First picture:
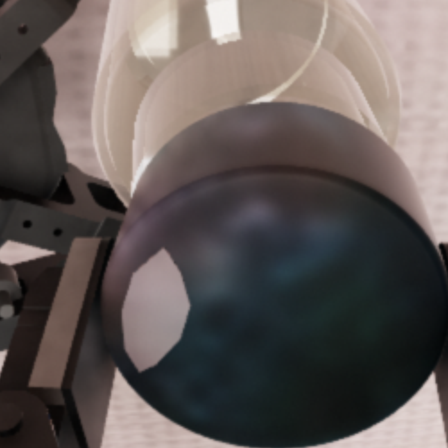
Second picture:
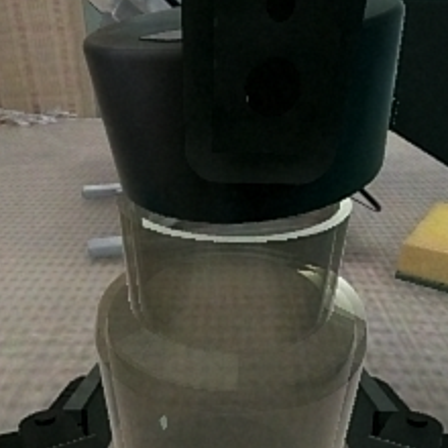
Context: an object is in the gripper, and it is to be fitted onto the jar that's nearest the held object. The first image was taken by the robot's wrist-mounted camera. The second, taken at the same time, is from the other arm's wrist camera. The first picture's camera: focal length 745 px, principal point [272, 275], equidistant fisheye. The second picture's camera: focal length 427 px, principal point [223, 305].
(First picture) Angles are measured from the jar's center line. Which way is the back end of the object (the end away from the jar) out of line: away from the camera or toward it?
Toward it

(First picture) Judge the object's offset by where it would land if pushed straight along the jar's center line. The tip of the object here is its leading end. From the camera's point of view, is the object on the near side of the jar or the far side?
The far side.

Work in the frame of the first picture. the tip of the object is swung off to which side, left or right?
right

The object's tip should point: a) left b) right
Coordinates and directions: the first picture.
a
